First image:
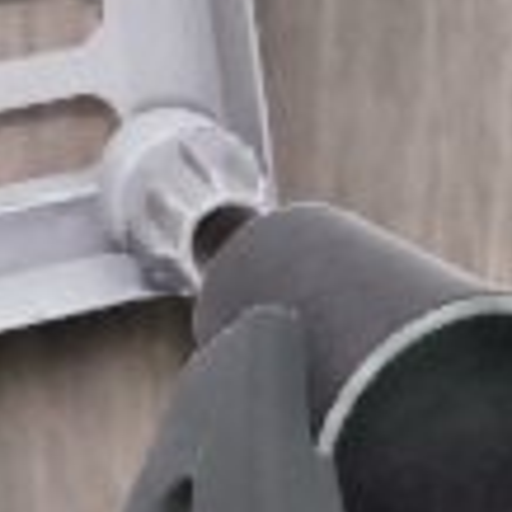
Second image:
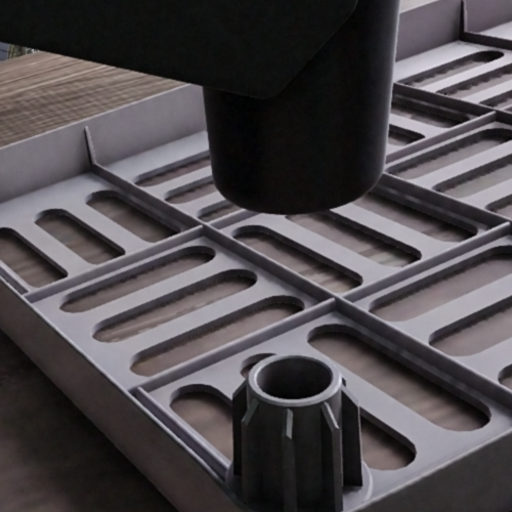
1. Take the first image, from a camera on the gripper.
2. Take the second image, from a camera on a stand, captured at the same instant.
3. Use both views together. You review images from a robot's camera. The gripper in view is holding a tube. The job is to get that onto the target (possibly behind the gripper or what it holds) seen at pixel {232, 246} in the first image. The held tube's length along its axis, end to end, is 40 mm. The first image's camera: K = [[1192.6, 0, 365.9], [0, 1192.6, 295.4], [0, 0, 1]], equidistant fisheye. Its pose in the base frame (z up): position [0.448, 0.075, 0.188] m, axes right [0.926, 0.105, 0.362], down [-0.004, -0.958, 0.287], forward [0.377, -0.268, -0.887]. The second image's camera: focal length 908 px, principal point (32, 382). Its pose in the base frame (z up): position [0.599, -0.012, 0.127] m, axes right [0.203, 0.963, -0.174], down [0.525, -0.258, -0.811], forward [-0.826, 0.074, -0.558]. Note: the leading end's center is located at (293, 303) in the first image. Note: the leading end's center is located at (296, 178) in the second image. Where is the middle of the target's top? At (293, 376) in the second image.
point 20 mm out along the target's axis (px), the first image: (277, 289)
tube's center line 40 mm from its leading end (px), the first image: (475, 465)
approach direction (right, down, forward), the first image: [-0.36, -0.29, 0.89]
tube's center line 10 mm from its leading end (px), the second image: (295, 109)
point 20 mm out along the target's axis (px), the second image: (291, 263)
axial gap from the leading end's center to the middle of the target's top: 32 mm
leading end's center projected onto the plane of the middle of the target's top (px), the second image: (299, 367)
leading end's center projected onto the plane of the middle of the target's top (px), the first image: (218, 232)

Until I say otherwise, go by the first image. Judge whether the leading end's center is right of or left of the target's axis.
left

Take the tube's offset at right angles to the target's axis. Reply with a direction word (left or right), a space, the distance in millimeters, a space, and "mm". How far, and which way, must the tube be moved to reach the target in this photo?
right 2 mm

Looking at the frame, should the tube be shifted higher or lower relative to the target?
Lower

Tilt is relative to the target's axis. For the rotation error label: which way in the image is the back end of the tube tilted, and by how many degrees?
Right, 3°

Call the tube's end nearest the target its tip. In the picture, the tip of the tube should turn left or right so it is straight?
right

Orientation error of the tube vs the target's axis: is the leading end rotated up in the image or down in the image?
up

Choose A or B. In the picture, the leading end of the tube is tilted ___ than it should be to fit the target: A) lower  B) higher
B

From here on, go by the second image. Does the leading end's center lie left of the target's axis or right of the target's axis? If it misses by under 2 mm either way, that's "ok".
ok
